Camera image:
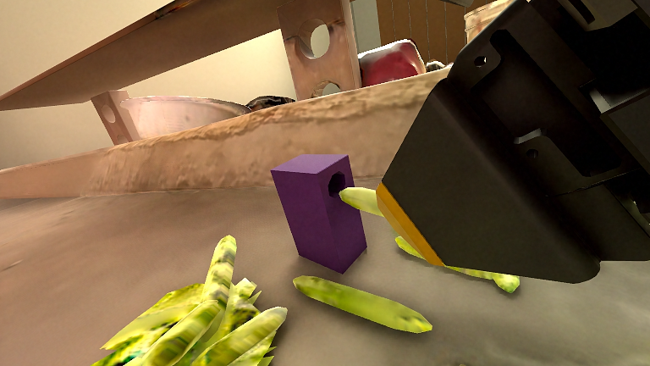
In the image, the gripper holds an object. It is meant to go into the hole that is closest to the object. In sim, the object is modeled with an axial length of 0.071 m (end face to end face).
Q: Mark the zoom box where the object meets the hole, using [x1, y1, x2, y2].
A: [310, 140, 410, 240]
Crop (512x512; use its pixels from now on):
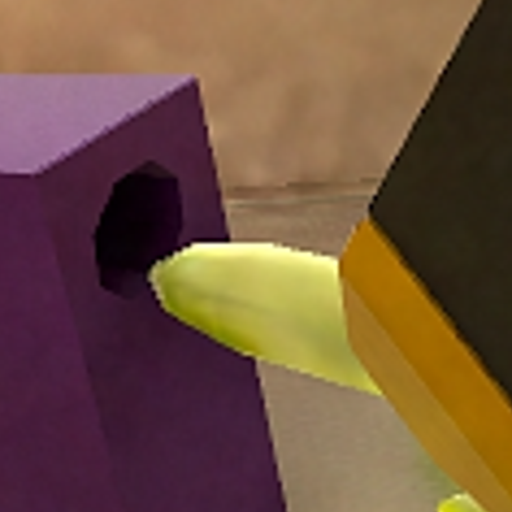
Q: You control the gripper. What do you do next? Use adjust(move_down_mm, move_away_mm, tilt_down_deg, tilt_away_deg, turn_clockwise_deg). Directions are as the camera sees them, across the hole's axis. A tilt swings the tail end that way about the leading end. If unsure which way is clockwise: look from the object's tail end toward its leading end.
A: adjust(-4.7, -2.5, -5, -4, 0)
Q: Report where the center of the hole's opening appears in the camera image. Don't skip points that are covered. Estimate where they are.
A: (140, 230)
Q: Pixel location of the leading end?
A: (154, 271)
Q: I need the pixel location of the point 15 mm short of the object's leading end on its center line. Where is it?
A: (260, 300)
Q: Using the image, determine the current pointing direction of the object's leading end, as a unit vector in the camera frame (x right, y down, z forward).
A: [-0.76, -0.19, 0.62]
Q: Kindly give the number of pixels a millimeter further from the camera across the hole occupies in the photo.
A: 5.4
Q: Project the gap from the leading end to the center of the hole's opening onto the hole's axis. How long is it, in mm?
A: 1.0 mm
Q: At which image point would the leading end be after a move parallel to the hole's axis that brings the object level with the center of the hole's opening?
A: (148, 271)
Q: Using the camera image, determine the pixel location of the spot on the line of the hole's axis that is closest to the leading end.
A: (146, 230)
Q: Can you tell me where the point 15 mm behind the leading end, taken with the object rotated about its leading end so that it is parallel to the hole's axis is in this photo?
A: (257, 287)
